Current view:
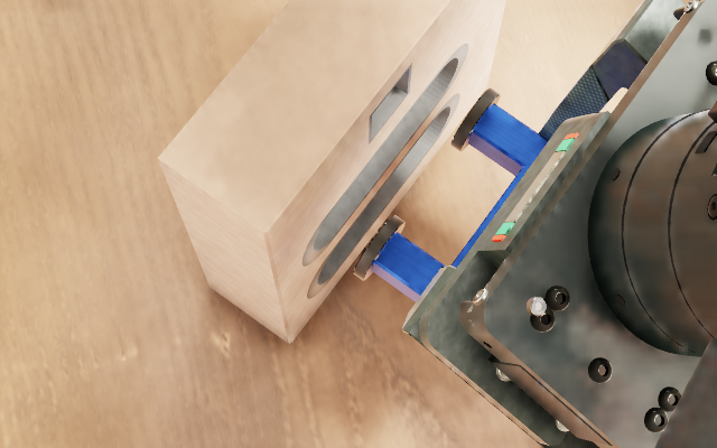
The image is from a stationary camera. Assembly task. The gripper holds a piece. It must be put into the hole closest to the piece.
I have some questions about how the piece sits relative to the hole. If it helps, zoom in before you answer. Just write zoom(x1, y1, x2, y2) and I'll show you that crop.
zoom(240, 10, 570, 340)
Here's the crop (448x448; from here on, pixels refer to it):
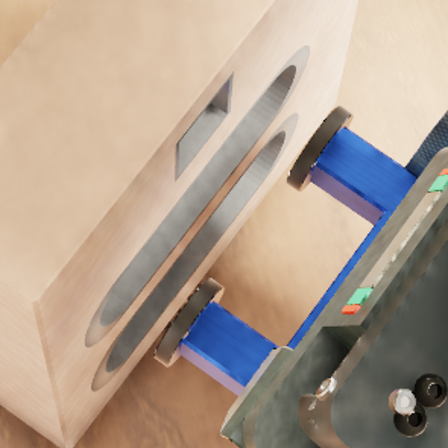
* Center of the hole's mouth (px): (200,194)
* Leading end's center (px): (248,229)
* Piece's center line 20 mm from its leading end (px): (320,279)
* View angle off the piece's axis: 83.9°
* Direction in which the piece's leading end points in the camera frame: [-0.81, -0.57, 0.13]
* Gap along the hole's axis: 14 mm

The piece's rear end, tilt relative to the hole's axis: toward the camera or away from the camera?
Away

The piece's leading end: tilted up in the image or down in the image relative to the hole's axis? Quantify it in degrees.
Up, 1.0°

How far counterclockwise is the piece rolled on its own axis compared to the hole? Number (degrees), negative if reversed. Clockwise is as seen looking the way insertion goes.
0.6
